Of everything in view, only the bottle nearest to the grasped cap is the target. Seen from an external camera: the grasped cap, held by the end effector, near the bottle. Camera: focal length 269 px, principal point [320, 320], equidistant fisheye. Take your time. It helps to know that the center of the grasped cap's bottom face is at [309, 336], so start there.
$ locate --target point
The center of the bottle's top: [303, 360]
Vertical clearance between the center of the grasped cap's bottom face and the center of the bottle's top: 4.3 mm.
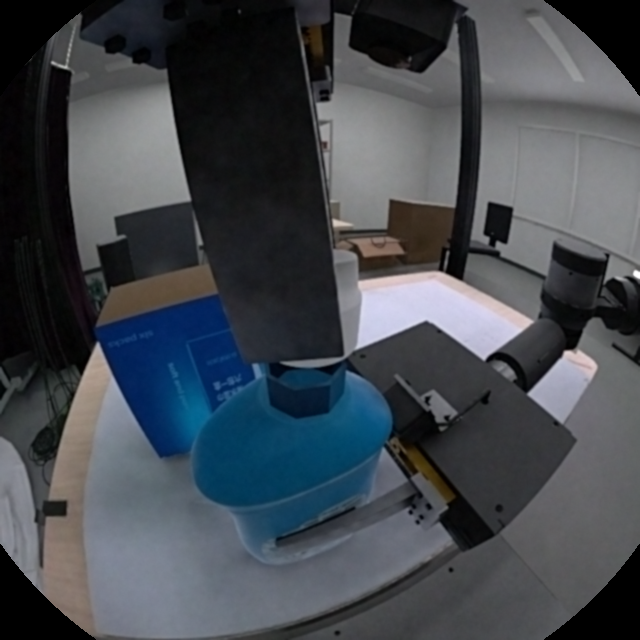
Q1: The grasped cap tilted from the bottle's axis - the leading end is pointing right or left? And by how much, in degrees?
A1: Right, 1°
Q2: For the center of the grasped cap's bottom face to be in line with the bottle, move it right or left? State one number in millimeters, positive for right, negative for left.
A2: -1.9
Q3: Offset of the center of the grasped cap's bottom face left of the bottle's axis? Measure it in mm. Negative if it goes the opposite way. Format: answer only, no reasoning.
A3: -1.9
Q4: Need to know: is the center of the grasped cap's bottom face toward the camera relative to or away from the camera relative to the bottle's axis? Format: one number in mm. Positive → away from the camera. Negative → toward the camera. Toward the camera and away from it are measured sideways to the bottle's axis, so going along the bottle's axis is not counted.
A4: 7.2
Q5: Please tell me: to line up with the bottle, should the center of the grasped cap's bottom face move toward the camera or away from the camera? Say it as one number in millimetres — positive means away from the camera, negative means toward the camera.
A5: -7.2
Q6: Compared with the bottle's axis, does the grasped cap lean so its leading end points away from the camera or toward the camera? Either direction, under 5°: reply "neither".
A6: neither
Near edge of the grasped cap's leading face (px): [310, 367]
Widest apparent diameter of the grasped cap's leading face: 96 px
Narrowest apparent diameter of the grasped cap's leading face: 53 px
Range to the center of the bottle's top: 8.4 cm
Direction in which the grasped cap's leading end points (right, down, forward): [0.01, 0.87, 0.49]
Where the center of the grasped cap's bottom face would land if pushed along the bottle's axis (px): [309, 347]
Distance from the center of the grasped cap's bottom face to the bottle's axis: 7.5 mm
